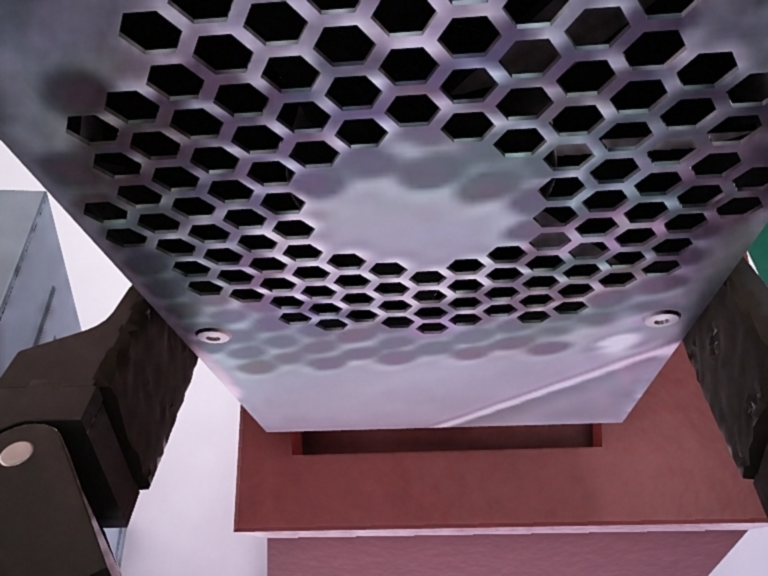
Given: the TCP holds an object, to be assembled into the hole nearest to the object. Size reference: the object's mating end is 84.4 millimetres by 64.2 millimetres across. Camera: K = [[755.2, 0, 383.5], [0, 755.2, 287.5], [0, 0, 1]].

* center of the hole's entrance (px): (439, 336)
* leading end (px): (436, 303)
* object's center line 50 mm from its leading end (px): (429, 198)
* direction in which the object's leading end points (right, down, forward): [0.09, 0.42, 0.90]
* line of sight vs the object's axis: 24°
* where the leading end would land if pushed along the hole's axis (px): (440, 335)

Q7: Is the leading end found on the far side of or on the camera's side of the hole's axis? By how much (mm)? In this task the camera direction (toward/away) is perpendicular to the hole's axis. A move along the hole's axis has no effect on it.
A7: far side, 0.2 mm

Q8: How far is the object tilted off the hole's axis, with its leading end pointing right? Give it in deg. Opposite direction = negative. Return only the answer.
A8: -1

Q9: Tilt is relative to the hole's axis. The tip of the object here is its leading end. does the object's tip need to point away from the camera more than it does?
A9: yes

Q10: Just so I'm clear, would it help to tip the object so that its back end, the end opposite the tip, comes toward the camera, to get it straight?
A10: Yes
